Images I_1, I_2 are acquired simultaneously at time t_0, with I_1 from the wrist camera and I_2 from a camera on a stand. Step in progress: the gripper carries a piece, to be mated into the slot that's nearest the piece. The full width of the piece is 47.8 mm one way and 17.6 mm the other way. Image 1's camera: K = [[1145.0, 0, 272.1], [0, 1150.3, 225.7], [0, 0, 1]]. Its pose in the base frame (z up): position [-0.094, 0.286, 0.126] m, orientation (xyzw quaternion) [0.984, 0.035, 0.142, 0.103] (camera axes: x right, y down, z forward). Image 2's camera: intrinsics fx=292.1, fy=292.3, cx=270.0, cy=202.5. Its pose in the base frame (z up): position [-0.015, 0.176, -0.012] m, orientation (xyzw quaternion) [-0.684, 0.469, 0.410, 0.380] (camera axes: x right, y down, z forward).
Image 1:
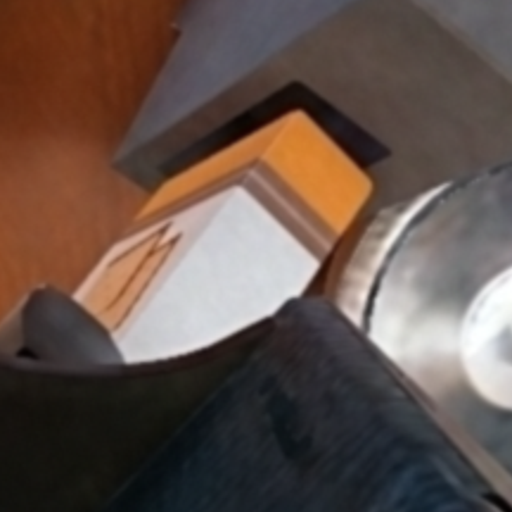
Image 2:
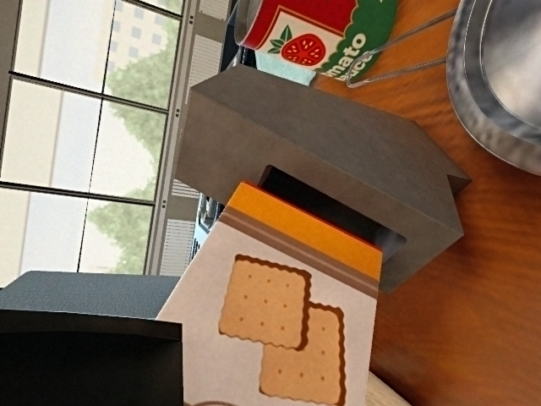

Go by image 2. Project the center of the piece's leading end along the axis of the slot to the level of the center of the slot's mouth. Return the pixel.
[307, 215]
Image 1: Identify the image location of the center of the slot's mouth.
[264, 161]
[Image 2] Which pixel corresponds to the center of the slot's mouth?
[322, 222]
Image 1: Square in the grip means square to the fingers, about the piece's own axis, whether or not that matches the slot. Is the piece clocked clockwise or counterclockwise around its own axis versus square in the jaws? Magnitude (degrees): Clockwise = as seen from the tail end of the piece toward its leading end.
0°
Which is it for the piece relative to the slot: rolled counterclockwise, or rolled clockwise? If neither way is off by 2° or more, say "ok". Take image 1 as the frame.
ok
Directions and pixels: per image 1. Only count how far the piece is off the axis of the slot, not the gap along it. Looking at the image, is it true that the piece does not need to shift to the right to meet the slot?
Yes
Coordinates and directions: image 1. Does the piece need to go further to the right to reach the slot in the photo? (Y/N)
N
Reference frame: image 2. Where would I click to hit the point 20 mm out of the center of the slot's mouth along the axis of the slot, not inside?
[310, 264]
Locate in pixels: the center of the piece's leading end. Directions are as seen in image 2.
[303, 227]
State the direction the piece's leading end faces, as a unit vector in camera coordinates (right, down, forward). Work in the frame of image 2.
[0.34, -0.69, 0.64]
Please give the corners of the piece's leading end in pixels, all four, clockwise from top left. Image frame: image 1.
[167, 178], [301, 102], [379, 183], [233, 242]
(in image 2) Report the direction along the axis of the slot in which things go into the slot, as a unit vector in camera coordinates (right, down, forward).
[0.32, -0.56, 0.77]
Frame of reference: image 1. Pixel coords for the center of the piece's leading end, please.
[263, 180]
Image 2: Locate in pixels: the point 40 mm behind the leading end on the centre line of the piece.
[257, 353]
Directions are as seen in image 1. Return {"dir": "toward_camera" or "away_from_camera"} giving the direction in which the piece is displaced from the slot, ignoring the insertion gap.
{"dir": "toward_camera"}
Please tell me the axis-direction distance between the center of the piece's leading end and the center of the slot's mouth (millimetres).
6 mm
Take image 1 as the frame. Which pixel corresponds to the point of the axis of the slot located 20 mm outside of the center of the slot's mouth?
[220, 255]
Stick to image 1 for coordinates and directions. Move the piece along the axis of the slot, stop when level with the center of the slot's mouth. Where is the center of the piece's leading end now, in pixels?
[277, 150]
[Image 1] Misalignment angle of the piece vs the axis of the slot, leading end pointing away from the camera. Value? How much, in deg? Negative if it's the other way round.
1
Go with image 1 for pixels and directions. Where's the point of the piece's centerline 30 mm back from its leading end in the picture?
[163, 313]
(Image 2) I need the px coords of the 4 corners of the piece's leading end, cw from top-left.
[243, 177], [384, 248], [354, 270], [232, 209]
